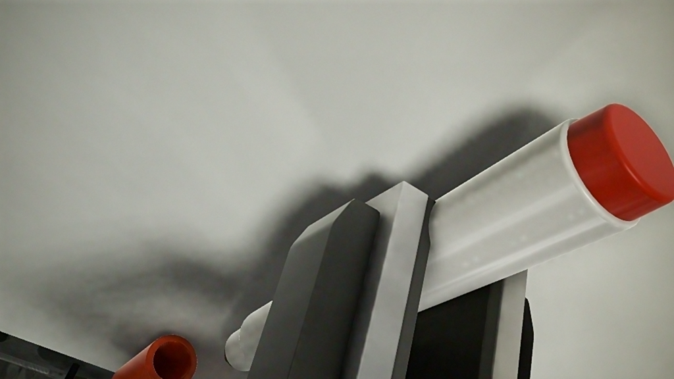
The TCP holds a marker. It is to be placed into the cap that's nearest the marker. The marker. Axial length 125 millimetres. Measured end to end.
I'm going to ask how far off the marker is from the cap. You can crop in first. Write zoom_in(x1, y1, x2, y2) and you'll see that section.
zoom_in(150, 199, 330, 379)
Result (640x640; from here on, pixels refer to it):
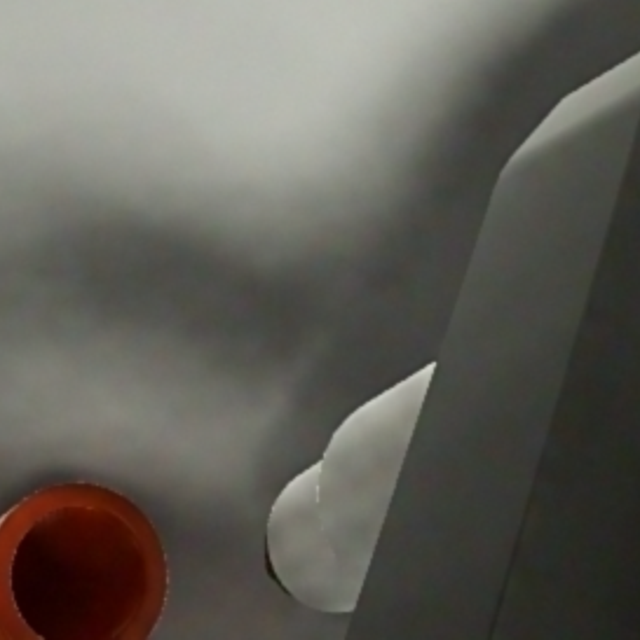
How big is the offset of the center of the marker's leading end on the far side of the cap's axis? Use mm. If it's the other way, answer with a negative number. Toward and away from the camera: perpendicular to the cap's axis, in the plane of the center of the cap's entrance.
5
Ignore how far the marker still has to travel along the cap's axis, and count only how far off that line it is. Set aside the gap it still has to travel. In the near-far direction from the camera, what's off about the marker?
It's too far from the camera.
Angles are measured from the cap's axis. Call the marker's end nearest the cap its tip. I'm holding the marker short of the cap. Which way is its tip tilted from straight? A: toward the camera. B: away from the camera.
B
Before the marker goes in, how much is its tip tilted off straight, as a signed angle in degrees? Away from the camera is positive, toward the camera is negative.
+7°
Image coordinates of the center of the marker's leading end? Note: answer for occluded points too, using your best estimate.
(272, 569)
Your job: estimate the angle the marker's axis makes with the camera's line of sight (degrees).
24
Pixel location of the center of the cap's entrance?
(81, 575)
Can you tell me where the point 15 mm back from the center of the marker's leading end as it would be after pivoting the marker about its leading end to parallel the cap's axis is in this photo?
(368, 522)
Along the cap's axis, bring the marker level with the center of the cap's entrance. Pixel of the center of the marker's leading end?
(166, 621)
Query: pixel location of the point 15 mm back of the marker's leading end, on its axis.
(348, 531)
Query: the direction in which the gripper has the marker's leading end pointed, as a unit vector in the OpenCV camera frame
[-0.54, 0.43, 0.73]
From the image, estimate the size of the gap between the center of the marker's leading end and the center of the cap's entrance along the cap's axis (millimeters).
19
